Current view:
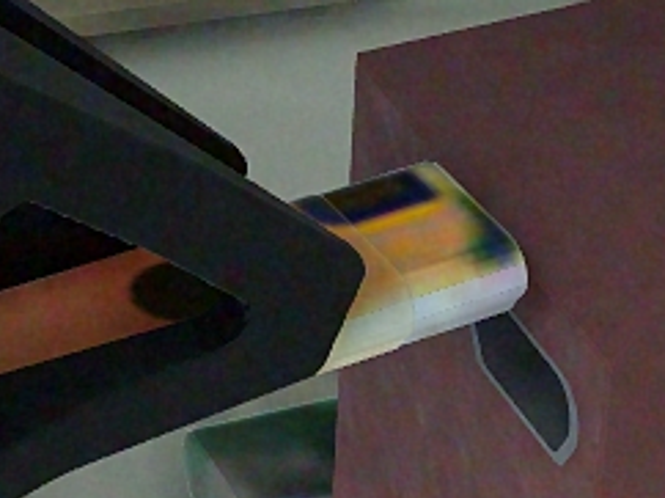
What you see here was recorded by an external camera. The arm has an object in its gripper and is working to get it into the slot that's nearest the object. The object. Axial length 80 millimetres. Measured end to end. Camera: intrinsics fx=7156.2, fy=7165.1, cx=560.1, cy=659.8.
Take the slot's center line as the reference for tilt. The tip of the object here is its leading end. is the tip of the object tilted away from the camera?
yes

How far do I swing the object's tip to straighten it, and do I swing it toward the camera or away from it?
4°, toward the camera

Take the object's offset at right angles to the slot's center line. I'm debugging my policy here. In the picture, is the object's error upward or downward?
Upward

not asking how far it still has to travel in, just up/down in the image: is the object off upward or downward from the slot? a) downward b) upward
b

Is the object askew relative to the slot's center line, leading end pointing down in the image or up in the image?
Up

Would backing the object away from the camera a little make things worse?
No

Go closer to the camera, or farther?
Farther.
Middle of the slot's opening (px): (521, 370)
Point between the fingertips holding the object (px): (281, 260)
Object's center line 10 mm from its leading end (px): (396, 259)
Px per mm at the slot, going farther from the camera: 3.6
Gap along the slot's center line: 2.9 mm
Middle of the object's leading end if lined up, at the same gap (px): (496, 376)
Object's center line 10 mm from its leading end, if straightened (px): (392, 253)
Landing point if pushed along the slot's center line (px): (501, 228)
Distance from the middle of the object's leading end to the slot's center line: 15.9 mm
